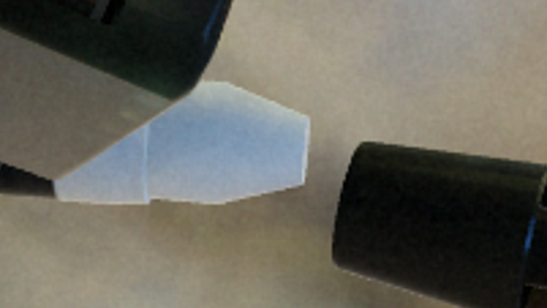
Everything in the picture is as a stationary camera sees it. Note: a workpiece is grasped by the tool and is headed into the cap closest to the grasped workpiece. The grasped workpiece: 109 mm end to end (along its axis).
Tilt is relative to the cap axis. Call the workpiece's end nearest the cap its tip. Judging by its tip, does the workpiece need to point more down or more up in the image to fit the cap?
down
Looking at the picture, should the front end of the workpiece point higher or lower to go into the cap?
lower
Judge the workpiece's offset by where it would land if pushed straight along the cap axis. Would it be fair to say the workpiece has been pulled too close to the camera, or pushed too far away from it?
pulled
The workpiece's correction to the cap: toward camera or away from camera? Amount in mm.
Away from camera, 8.7 mm.
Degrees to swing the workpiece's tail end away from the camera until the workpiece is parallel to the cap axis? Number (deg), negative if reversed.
8
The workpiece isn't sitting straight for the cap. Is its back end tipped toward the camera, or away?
Toward
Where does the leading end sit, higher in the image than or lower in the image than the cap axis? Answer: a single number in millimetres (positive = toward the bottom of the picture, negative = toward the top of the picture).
-5.1
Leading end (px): [305, 150]
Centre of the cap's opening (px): [349, 204]
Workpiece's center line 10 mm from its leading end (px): [221, 143]
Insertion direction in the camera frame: [0.95, 0.20, -0.23]
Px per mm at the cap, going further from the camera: 1.4
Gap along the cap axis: 4.9 mm
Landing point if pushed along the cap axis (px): [346, 159]
